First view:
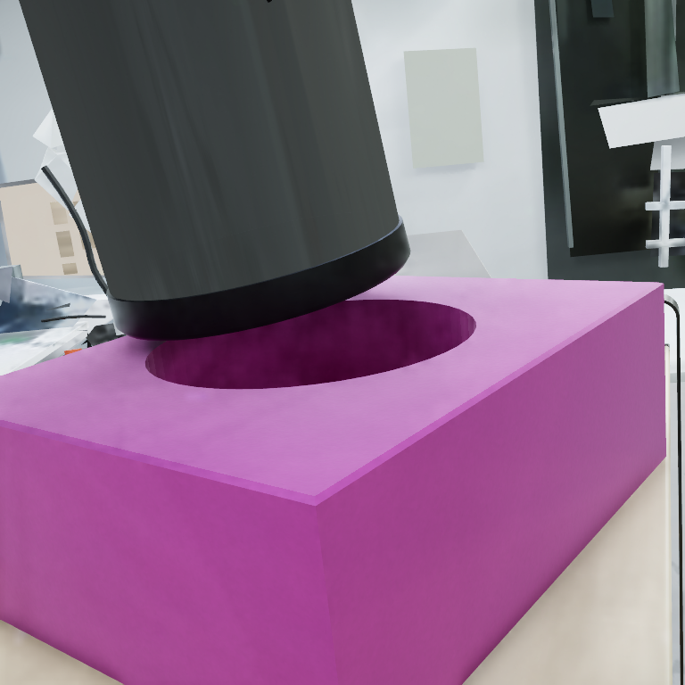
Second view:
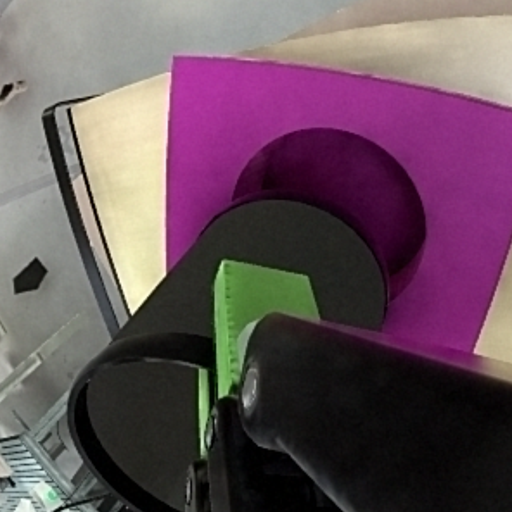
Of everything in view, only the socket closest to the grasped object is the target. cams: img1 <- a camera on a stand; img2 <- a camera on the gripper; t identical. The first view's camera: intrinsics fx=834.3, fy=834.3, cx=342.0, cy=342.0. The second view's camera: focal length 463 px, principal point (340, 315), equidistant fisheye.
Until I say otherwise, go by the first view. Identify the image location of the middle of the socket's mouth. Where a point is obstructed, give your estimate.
(310, 336)

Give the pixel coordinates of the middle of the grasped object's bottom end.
(264, 286)

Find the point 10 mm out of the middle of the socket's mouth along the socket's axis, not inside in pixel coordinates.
(306, 297)

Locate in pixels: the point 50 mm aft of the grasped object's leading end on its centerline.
(215, 99)

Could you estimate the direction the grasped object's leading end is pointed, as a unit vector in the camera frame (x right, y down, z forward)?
[0.22, 0.93, 0.30]

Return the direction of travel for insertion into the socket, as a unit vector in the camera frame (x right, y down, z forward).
[0.11, 0.96, 0.25]

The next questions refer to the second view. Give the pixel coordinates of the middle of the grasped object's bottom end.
(289, 283)

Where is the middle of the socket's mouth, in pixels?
(323, 229)

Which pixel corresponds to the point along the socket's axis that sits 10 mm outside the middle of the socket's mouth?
(316, 237)

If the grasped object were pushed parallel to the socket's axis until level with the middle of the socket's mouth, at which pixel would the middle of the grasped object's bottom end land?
(297, 273)

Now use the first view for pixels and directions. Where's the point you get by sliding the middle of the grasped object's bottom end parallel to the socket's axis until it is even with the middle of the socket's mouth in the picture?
(269, 323)

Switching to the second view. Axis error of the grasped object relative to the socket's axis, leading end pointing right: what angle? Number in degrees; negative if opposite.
-6.1

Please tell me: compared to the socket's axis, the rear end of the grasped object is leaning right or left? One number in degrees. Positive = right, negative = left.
+6.1

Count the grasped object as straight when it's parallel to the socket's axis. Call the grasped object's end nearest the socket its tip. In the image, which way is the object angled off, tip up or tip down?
Tip up

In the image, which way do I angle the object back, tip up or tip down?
Tip down

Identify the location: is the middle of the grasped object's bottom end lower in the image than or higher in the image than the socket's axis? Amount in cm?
lower, 2.03 cm

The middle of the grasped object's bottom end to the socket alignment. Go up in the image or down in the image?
up

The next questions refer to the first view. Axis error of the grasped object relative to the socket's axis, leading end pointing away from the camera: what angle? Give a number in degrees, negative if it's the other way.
+2.8

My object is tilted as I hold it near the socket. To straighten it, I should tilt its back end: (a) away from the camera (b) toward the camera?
a

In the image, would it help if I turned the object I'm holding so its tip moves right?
No
